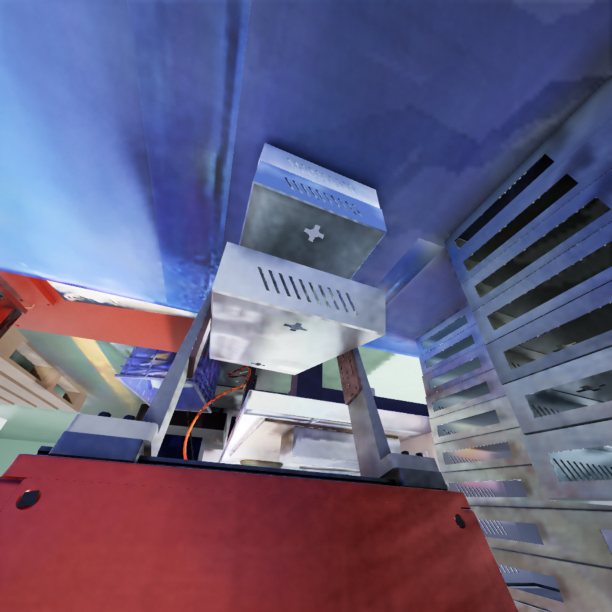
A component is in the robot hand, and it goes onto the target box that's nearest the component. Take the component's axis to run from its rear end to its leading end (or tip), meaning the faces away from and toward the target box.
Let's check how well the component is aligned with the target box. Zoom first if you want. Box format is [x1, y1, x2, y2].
[130, 160, 460, 490]
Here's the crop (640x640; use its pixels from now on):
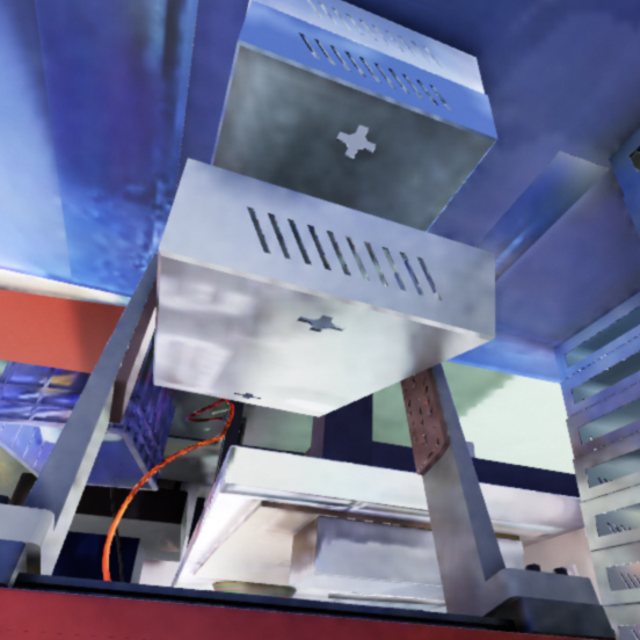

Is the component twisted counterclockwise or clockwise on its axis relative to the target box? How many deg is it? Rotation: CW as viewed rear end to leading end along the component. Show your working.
Across its leading end, its midline runs from (173, 277) to (384, 329)
Matched to the target box, that would run from (173, 277) to (384, 329)
So it's rolled about 0°
Answer: 0 degrees

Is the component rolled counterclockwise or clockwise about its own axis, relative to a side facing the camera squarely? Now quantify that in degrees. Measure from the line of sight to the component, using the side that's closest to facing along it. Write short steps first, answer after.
Across its leading end, its midline runs from (173, 277) to (384, 329)
Square to the camera, that would run from (174, 284) to (390, 324)
So it's rolled about 10° clockwise
Answer: 10 degrees clockwise

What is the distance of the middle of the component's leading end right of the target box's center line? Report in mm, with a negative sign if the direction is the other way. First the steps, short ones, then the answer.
Leading end at (284, 305), target box at (302, 248)
Gap along the axis ≈ 27.5 mm
Pushed straight on, it lands at (291, 255)
Its miss has a component of 9.2 px left
Scale that way ≈ 2.23 px/mm
Offset = 9.2 / 2.23 = 4.1 mm
Answer: -4.1

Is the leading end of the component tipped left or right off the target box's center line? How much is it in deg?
3 degrees right

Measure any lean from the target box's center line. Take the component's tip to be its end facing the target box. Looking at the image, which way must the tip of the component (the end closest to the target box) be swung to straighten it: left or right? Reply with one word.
left

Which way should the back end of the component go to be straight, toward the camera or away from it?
Toward the camera, by 13°.

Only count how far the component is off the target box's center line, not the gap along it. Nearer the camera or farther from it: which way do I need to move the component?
Nearer the camera.

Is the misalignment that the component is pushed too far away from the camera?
Yes

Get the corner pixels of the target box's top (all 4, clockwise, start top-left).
(236, 39), (499, 140), (335, 353), (176, 316)

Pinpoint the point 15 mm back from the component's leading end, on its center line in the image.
(278, 338)

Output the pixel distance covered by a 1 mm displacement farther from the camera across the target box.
1.5

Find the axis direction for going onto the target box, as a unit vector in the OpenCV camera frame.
[0.05, -0.79, 0.61]
